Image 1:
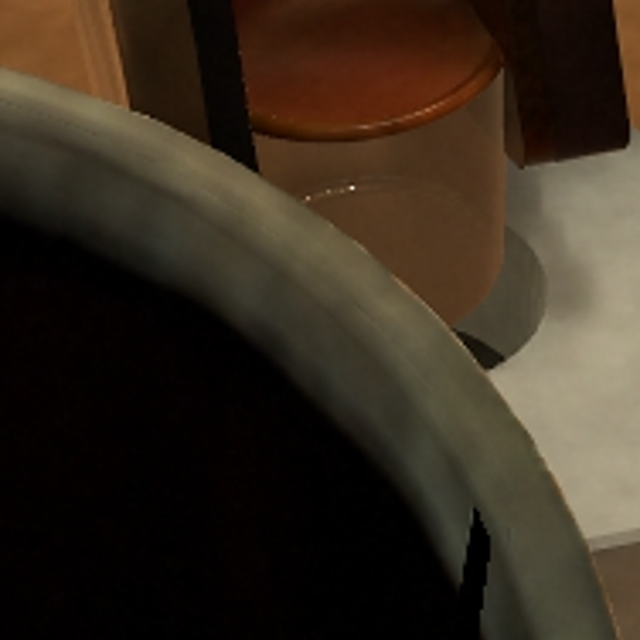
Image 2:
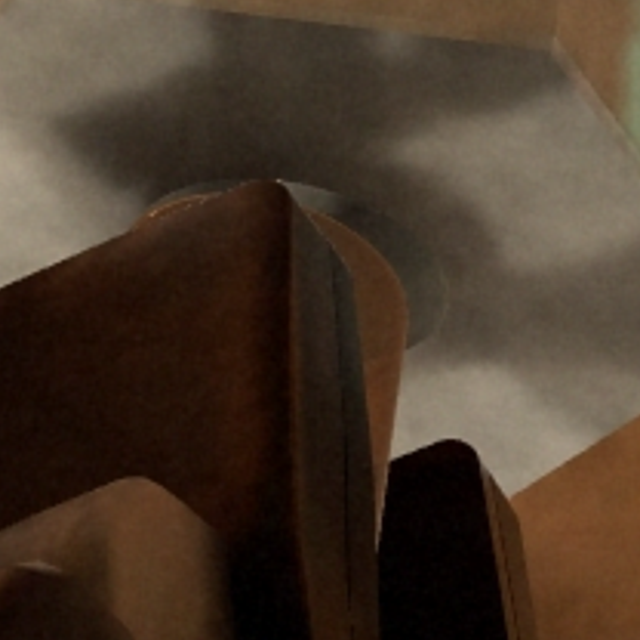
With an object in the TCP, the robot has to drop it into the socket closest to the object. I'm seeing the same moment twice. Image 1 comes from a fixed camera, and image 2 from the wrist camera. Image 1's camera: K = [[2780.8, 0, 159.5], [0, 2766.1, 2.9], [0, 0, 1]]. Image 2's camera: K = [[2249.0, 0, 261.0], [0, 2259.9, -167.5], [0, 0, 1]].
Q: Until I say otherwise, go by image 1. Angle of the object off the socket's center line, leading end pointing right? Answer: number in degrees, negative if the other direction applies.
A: 6.0

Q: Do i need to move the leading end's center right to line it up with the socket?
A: Yes

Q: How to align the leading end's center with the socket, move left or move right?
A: Right

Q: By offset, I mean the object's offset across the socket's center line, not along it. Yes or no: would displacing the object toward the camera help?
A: No

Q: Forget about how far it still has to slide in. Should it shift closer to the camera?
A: No
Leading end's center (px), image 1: [366, 267]
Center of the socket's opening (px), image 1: [397, 286]
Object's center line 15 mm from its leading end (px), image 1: [349, 82]
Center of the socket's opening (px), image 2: [289, 274]
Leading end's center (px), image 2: [261, 285]
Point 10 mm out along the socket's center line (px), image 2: [261, 418]
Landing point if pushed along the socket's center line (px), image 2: [267, 254]
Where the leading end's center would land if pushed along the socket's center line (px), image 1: [365, 293]
